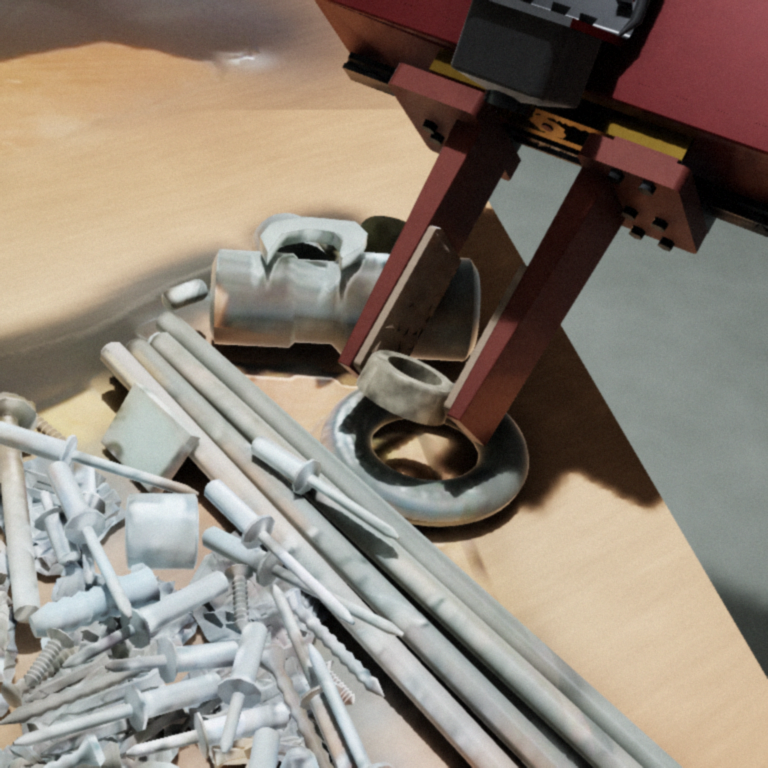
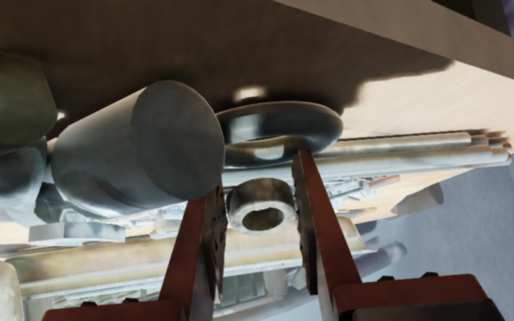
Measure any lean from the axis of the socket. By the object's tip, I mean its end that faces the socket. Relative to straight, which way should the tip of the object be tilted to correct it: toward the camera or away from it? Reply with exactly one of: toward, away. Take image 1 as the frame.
away
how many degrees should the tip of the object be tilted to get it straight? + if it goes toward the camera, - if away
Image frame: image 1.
-22°
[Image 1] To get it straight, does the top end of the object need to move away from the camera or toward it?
Toward
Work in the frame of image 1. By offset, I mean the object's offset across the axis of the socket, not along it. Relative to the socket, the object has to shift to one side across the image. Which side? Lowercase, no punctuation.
right
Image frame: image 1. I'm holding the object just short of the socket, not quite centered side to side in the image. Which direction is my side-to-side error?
Leftward.
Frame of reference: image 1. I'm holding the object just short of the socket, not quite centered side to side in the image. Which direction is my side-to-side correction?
Rightward.
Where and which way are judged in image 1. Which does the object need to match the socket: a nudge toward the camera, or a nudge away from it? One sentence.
It needs a nudge away from the camera.
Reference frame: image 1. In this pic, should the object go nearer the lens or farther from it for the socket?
Farther
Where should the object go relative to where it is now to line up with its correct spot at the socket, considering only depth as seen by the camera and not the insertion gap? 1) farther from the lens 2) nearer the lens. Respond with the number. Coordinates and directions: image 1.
1
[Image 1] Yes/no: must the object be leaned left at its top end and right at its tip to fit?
yes
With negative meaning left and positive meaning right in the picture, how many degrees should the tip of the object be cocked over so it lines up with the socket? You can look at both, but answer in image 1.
15°
